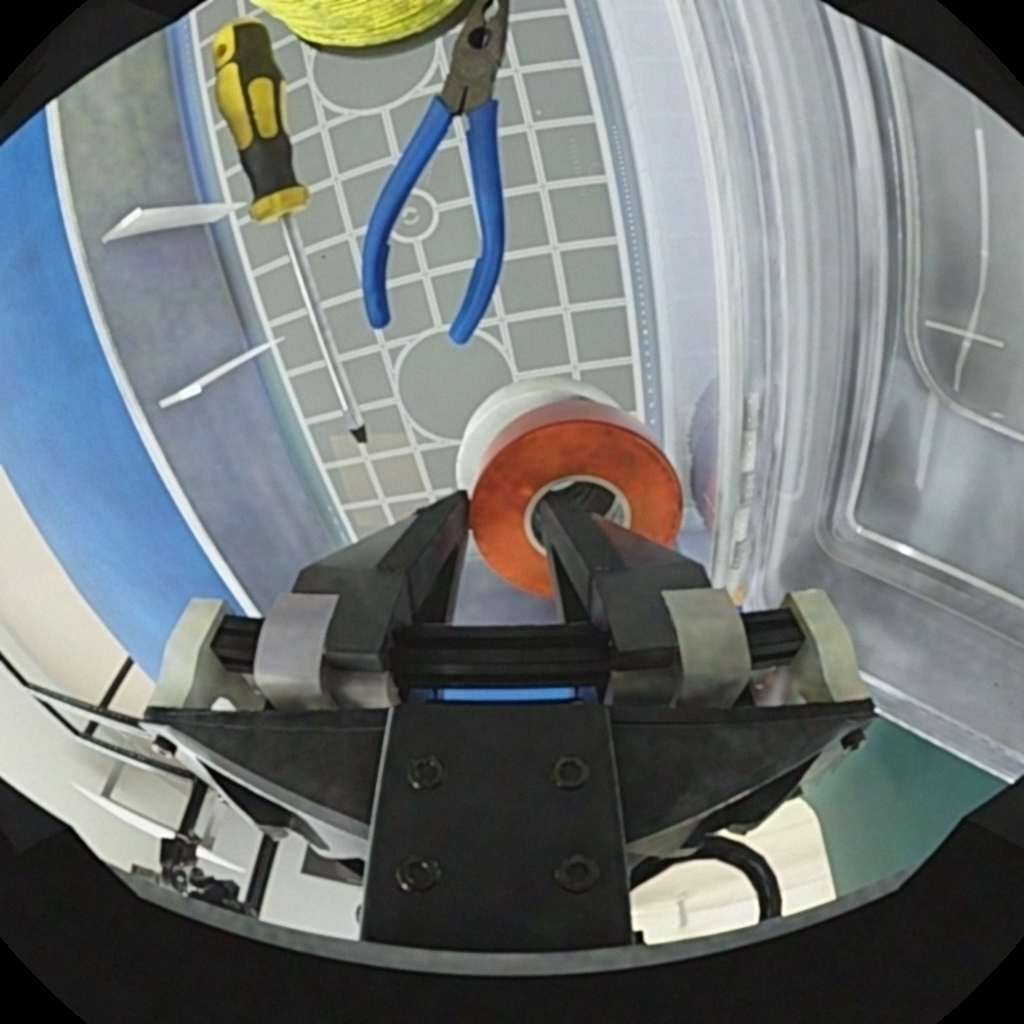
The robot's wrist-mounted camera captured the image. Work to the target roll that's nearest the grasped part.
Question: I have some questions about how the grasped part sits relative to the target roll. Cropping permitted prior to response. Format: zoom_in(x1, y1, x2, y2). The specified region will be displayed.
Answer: zoom_in(400, 270, 820, 690)
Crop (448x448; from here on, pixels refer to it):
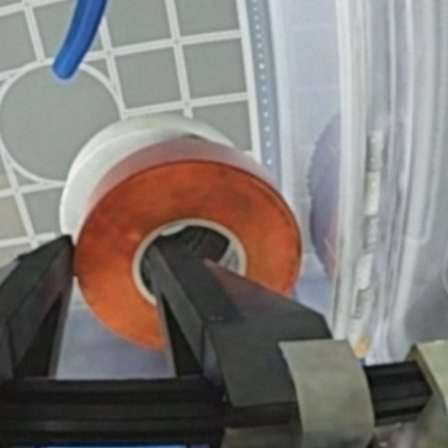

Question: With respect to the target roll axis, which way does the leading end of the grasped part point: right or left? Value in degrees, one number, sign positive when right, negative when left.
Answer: 0

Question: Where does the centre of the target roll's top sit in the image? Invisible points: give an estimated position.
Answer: (160, 223)

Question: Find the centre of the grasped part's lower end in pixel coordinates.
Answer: (185, 238)

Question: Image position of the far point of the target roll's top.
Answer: (167, 301)

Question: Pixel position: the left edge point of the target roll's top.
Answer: (61, 231)

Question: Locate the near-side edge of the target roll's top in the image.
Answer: (150, 127)

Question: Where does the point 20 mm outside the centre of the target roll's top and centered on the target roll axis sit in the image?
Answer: (161, 254)

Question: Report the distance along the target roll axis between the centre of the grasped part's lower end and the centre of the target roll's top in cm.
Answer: 1.1 cm

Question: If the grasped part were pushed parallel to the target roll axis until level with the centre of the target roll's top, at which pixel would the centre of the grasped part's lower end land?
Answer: (183, 221)

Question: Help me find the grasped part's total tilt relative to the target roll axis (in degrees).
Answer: 1 deg
